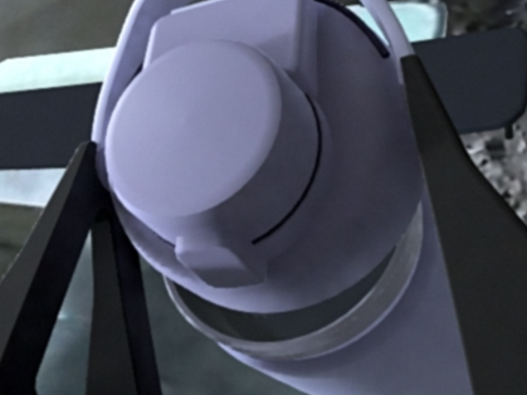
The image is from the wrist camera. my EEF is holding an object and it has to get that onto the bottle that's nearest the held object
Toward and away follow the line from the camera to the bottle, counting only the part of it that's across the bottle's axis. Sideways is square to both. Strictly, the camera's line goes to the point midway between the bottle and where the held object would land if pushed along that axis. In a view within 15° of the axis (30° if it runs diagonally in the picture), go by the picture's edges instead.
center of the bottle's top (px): (276, 216)
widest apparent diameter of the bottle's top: 273 px
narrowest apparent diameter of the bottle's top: 226 px
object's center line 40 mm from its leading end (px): (200, 80)
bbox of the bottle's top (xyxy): [159, 101, 412, 350]
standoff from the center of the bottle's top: 6.0 mm
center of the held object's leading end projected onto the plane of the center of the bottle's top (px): (290, 177)
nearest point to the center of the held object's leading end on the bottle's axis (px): (265, 206)
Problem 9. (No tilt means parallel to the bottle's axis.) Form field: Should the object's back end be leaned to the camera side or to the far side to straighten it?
The back end should be leaned 5.3° to the far side.
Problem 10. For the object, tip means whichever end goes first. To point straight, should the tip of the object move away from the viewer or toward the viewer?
toward
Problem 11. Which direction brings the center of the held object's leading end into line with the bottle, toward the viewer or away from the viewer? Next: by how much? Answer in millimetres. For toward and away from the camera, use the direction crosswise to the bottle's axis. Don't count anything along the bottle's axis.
toward, 5.7 mm
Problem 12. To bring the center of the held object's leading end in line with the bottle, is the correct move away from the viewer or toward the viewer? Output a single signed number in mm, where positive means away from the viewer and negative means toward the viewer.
-5.7
